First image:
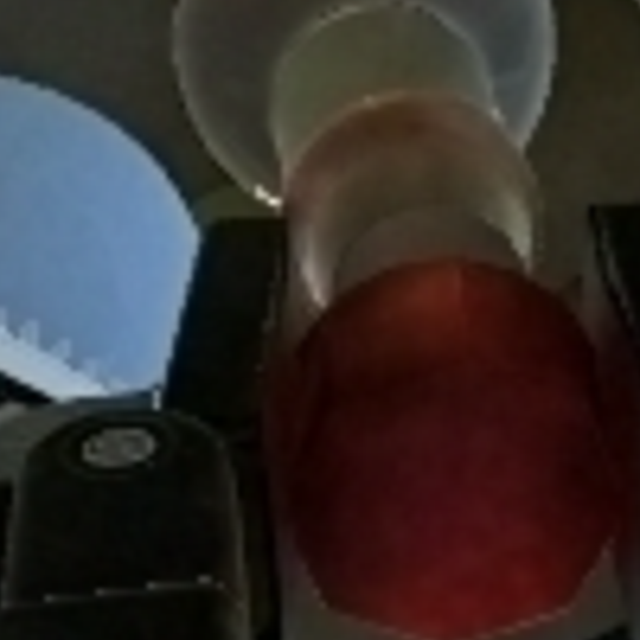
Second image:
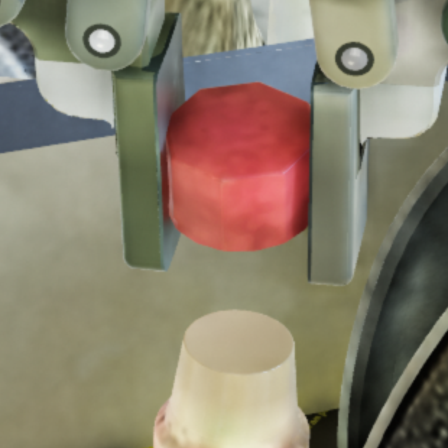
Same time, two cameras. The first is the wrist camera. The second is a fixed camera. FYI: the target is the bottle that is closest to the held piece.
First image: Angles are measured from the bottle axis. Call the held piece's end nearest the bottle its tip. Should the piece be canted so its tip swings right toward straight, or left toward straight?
Left

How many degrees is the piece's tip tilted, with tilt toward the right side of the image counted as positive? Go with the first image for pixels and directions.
5°

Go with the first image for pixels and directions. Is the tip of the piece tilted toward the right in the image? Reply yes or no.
yes

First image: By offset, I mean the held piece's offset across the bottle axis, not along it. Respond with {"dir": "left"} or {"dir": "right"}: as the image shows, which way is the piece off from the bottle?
{"dir": "left"}

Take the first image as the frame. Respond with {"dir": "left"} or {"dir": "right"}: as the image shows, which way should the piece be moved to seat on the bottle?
{"dir": "right"}

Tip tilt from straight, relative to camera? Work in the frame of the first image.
6° toward the camera.

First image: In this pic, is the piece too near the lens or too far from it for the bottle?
Too near
